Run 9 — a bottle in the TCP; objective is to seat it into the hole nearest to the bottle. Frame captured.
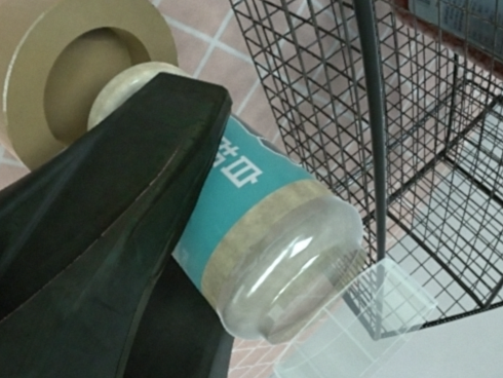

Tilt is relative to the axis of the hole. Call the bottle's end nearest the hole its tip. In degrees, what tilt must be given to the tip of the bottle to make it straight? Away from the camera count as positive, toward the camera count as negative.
-5°

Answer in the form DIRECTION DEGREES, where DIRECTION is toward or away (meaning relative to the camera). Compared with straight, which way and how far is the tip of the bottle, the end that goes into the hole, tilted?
away 5

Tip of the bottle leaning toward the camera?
No

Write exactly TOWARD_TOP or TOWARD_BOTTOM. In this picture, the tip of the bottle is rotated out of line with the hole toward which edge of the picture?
TOWARD_TOP

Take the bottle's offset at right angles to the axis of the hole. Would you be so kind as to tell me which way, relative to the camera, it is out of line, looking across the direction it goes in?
Away from the camera

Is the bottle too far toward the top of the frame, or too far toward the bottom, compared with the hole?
Too far toward the bottom

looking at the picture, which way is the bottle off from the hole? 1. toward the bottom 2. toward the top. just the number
1
